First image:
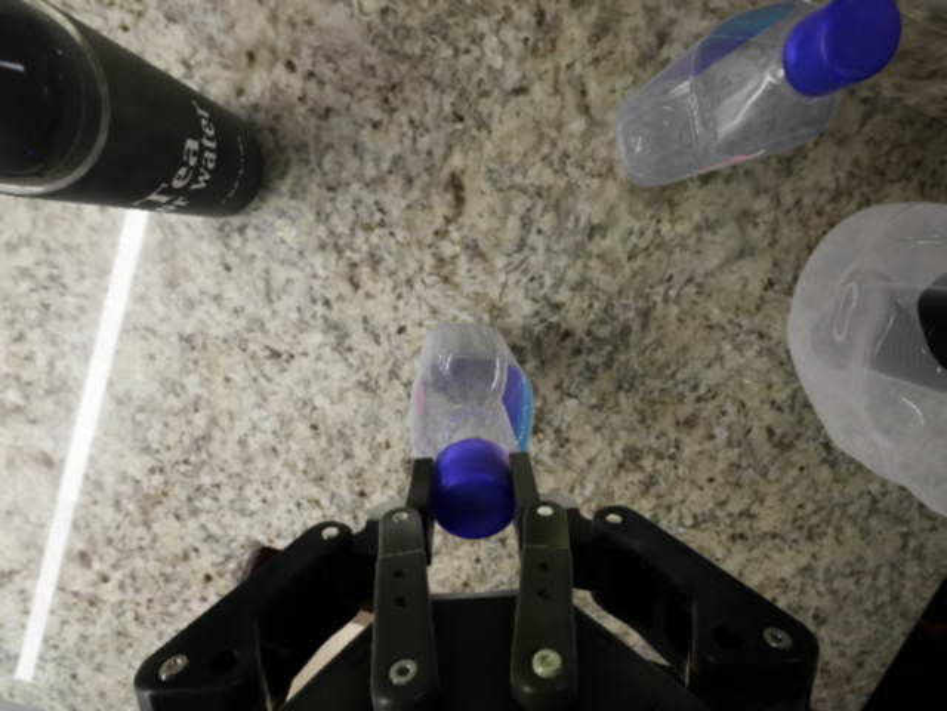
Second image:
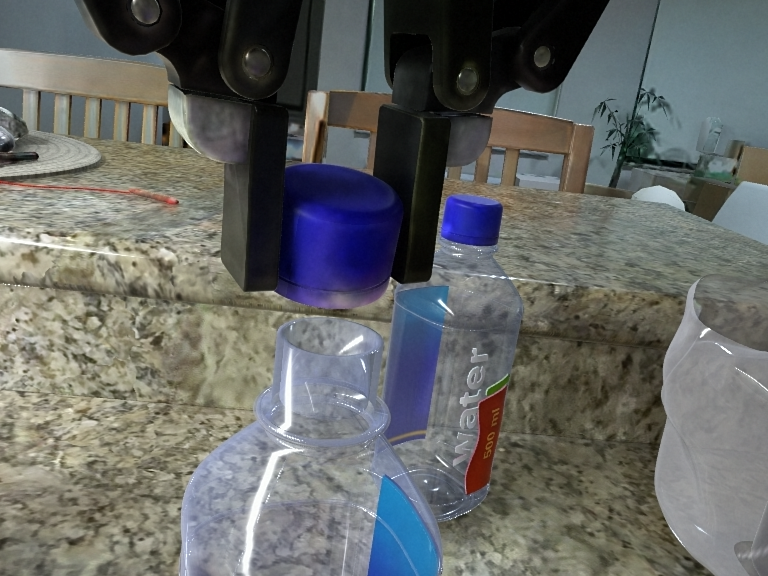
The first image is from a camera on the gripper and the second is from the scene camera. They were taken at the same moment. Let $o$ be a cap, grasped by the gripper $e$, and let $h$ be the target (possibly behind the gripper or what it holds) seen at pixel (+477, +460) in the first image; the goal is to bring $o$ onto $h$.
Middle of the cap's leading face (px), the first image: (473, 471)
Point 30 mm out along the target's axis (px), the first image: (482, 496)
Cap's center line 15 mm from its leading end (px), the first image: (474, 498)
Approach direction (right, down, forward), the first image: [-0.05, -0.22, 0.98]
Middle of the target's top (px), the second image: (330, 336)
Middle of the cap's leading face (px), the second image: (322, 272)
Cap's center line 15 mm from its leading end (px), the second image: (332, 213)
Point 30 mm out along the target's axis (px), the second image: (343, 211)
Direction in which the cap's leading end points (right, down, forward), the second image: [-0.20, 0.84, 0.50]
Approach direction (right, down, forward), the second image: [-0.12, 0.95, 0.30]
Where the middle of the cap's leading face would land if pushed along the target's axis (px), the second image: (316, 332)
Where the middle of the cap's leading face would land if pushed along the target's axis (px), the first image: (471, 455)
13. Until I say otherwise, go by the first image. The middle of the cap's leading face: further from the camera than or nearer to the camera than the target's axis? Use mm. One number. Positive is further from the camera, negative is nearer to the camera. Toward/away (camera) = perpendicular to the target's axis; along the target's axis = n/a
-3
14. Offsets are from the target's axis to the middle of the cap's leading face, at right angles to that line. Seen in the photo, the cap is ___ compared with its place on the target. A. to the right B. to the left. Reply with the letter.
B
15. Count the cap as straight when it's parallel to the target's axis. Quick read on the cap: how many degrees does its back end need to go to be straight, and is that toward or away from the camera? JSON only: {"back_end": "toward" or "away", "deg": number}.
{"back_end": "toward", "deg": 13.5}
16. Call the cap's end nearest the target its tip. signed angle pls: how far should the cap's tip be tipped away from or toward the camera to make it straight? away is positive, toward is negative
+13.5°
